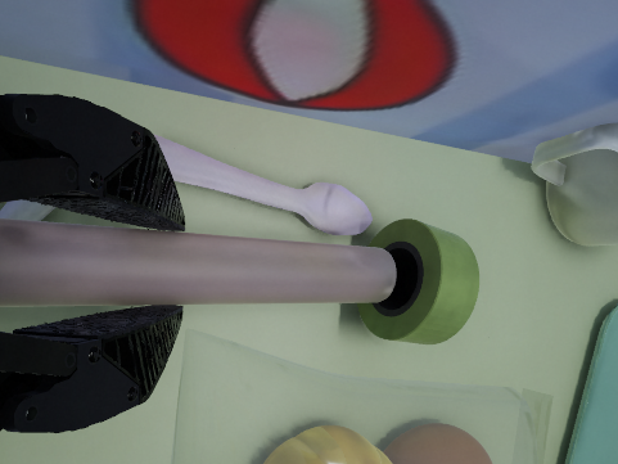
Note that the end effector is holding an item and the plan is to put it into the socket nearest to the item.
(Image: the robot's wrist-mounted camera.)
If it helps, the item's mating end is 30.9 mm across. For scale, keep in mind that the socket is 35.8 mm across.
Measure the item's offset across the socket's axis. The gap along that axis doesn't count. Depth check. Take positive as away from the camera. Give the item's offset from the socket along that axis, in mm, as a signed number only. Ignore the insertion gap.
+2.8
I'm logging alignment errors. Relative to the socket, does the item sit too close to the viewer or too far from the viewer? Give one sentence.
It sits too far from the viewer.
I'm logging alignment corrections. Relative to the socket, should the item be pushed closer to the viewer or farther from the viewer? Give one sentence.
It should be pushed closer to the viewer.
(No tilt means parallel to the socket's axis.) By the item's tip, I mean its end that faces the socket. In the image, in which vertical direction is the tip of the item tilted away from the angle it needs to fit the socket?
Up
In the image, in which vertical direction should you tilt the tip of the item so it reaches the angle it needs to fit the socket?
Down
